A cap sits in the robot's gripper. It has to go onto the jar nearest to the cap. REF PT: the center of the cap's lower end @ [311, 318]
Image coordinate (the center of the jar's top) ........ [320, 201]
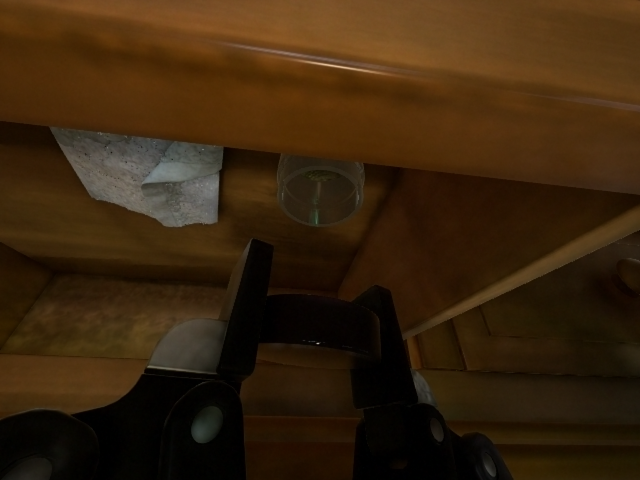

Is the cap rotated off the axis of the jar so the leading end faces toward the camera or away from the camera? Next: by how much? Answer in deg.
0°

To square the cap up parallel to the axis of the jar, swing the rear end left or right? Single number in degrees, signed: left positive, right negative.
-4

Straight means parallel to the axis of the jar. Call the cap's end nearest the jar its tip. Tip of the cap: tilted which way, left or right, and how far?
4° to the right

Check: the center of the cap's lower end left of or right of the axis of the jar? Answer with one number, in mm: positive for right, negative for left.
-1.6

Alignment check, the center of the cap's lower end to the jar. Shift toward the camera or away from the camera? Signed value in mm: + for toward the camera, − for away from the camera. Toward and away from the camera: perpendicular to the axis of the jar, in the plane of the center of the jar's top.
3.8

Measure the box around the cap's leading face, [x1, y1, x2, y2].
[245, 293, 379, 335]

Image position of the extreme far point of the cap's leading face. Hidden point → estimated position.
[311, 334]

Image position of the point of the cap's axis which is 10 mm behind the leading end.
[308, 351]

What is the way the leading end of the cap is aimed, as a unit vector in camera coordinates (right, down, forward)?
[0.08, -0.82, 0.57]

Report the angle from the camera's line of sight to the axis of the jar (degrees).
46°

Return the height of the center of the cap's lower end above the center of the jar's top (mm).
51.2 mm

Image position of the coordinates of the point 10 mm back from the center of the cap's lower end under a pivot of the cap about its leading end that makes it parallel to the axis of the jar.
[310, 351]

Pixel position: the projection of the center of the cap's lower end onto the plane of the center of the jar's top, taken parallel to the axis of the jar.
[316, 206]
